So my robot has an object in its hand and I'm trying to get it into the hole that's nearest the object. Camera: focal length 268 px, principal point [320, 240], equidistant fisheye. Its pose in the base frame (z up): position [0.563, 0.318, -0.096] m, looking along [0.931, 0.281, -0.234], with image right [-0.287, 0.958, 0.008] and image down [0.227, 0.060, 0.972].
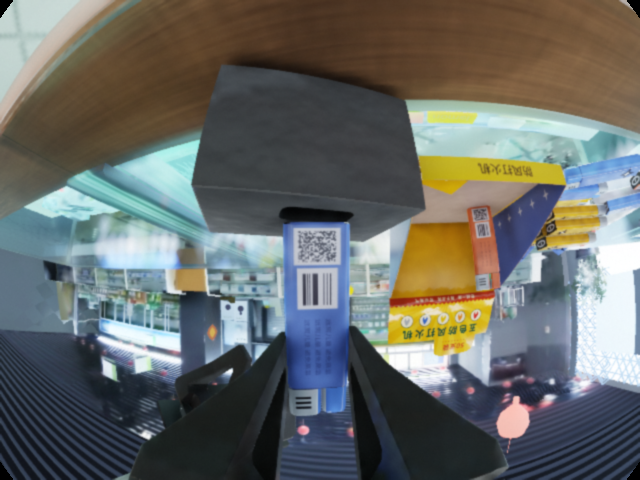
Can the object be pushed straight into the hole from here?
Not yet. Tilt the object's tail end 15° to the near side, pivoting on its leading end. Twist it 11° clockwise, as seen from its tail end. Then push it straight in.

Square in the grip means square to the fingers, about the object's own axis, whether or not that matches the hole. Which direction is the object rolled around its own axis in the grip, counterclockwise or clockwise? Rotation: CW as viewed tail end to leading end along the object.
clockwise

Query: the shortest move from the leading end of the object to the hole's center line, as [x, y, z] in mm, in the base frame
[0.1, 0.1, 0.0]

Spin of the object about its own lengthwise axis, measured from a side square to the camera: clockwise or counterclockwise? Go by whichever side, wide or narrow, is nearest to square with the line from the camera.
clockwise

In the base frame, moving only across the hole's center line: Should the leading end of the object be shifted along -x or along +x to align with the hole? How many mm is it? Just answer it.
0 mm

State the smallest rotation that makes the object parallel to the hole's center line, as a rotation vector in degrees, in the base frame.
[4, -14, 0]
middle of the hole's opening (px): [316, 215]
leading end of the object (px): [315, 222]
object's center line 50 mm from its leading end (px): [316, 346]
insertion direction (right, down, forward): [-0.01, -0.97, 0.23]
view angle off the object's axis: 88°
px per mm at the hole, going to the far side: 0.8
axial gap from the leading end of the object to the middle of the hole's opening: 3 mm
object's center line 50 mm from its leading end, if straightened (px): [316, 356]
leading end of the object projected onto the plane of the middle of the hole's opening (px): [315, 215]
